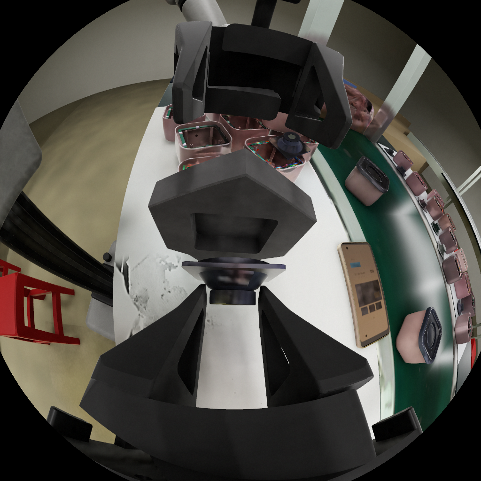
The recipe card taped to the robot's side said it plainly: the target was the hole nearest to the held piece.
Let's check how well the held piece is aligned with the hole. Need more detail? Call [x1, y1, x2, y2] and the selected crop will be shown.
[110, 130, 320, 340]
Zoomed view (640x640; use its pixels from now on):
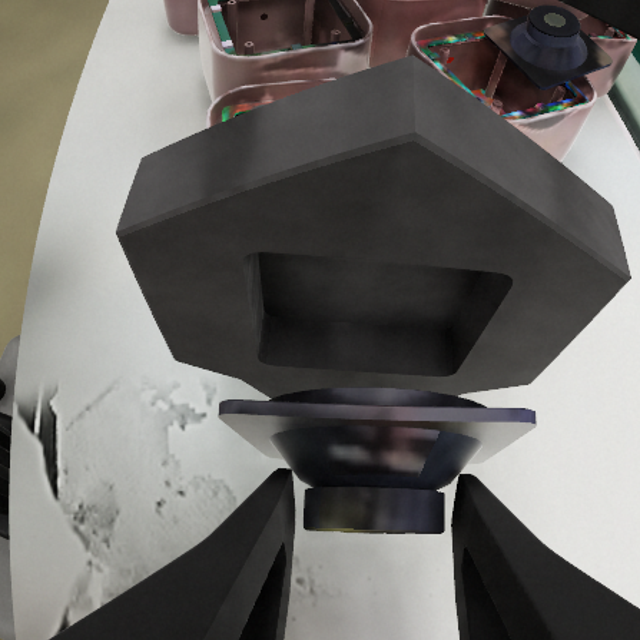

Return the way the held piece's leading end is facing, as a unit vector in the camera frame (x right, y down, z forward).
[0.02, -0.94, 0.35]

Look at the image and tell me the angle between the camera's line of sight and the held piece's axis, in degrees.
77 degrees

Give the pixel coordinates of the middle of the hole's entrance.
[367, 326]

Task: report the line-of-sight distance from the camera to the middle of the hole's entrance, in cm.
12.8 cm

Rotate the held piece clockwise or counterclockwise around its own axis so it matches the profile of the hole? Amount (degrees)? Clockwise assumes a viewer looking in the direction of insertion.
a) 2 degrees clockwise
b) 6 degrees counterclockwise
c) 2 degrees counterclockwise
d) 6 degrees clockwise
d

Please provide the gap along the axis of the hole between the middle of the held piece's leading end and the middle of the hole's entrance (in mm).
22.4 mm

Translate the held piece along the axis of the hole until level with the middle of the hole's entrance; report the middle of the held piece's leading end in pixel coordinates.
[378, 316]

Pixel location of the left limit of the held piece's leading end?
[263, 407]

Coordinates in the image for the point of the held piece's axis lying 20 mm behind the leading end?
[374, 510]

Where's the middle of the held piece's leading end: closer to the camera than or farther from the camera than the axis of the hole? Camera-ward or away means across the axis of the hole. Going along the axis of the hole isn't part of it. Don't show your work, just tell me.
Closer

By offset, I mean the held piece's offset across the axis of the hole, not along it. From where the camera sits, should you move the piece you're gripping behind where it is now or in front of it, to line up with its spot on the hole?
Behind

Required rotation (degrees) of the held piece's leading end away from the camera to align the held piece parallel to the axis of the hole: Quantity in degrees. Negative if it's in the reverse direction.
+6

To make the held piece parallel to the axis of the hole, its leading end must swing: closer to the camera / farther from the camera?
Farther

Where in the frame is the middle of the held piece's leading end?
[376, 412]

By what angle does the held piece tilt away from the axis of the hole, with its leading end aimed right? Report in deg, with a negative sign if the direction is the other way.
0
